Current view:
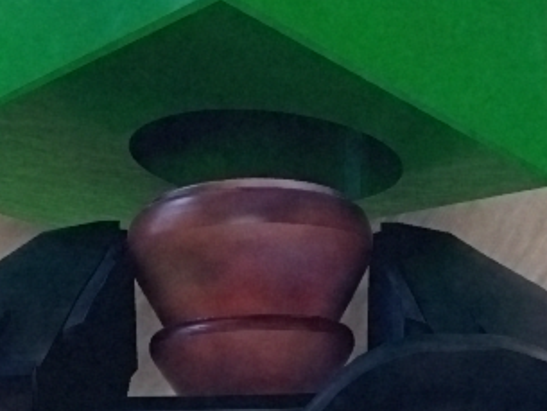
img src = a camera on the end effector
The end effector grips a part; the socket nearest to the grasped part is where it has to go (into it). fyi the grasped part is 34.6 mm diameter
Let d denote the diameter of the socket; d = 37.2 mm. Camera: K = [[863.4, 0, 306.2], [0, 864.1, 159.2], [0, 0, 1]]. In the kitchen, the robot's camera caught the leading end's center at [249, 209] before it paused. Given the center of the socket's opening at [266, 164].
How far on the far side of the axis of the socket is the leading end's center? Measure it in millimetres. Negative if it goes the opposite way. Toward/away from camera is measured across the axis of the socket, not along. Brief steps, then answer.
Leading end at [249, 209], socket at [266, 164]
Gap along the axis ≈ 4.4 mm
Pushed straight in, it lands at [252, 180]
Its miss has a component of 17.3 px farther from the camera
Scale that way ≈ 2.31 px/mm
Offset = 17.3 / 2.31 = 7.5 mm
=> 7.5
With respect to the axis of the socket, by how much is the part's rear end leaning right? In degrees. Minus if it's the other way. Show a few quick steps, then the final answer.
Leading end at [249, 209]
20 mm back along its center line: [252, 351]
If it were straight, that would be at [235, 351]
The difference has a component of 17.0 px right
At about 7.4 px/mm, that's 17.0 / 7.4 = 2.3 mm
Its rear end leans asin(2.3 / 20) = 7° that way, so its leading end points left
=> 7
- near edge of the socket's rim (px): [272, 110]
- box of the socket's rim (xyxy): [128, 109, 402, 205]
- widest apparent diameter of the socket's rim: 276 px
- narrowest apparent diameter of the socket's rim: 93 px
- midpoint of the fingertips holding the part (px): [251, 295]
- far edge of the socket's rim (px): [261, 203]
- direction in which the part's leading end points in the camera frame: [-0.04, -0.94, 0.33]
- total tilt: 7°
